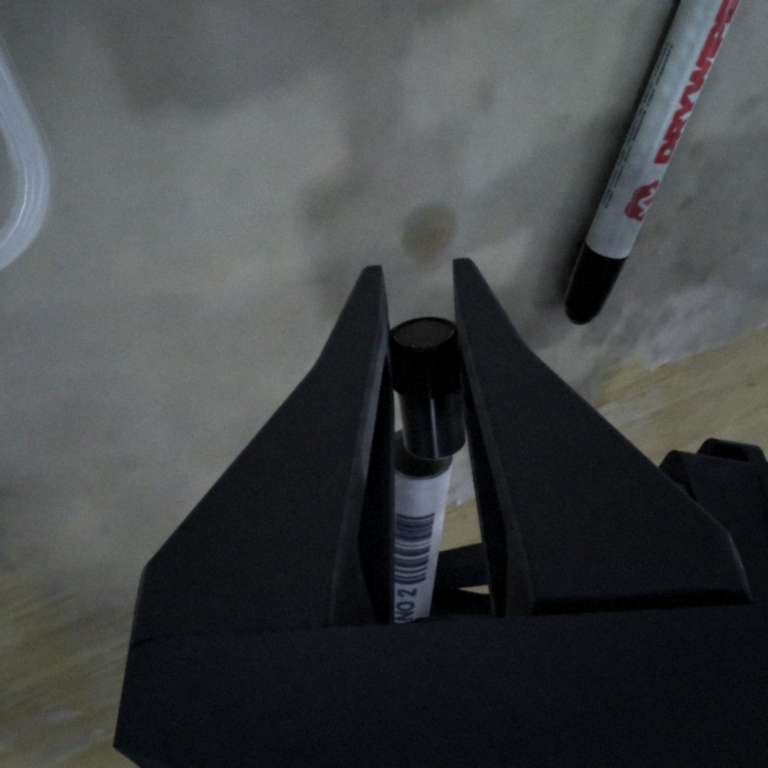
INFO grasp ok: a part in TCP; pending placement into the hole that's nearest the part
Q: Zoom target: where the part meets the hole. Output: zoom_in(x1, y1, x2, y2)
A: zoom_in(320, 330, 550, 560)
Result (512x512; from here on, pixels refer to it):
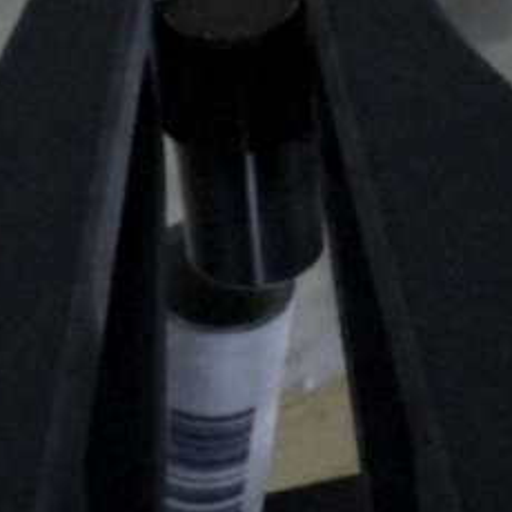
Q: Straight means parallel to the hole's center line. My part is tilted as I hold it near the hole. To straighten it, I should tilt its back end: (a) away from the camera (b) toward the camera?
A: b
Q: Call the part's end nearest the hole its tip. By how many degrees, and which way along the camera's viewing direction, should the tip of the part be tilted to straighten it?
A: 10.7° away from the camera
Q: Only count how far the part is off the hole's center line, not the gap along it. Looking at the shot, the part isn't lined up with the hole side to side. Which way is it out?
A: Right
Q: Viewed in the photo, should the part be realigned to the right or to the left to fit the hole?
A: Left
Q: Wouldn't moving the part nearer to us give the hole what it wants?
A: No
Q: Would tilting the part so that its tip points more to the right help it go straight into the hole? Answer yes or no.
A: no
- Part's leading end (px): [256, 250]
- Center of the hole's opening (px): [216, 273]
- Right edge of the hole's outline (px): [285, 281]
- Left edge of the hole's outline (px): [147, 264]
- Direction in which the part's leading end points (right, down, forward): [0.12, 0.85, 0.52]
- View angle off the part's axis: 54.5 deg
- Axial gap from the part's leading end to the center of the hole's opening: 5.0 mm
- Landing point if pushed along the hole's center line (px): [251, 289]
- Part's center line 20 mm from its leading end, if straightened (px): [279, 75]
